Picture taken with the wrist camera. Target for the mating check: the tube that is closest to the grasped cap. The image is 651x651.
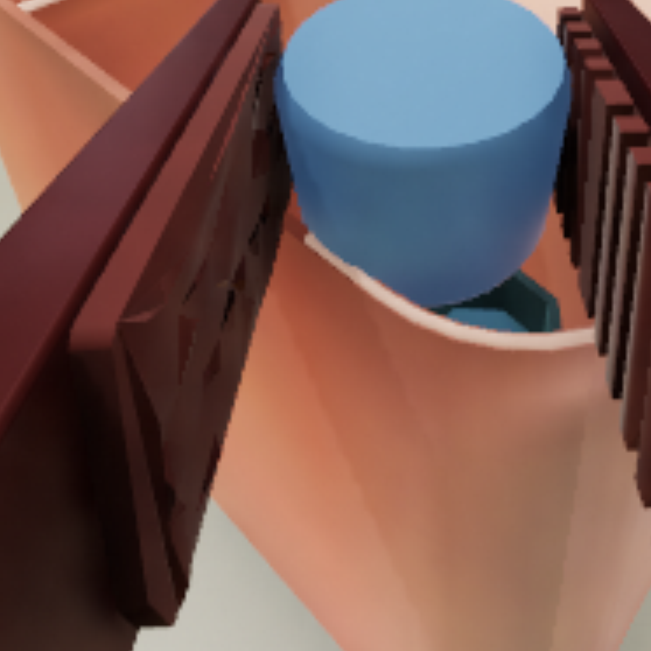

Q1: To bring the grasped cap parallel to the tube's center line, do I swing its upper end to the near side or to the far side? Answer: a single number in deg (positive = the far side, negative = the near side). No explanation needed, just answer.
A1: 1
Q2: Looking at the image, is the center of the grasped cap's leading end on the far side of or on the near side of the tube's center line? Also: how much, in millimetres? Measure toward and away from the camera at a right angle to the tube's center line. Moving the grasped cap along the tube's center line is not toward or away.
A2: Near side, 1 mm
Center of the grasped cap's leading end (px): [425, 210]
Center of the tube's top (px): [483, 324]
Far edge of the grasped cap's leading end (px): [431, 131]
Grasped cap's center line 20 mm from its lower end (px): [424, 60]
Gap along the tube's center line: 20 mm
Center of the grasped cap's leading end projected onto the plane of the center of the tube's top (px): [425, 327]
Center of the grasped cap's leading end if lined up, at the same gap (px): [490, 208]
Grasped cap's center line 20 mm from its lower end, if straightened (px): [425, 57]
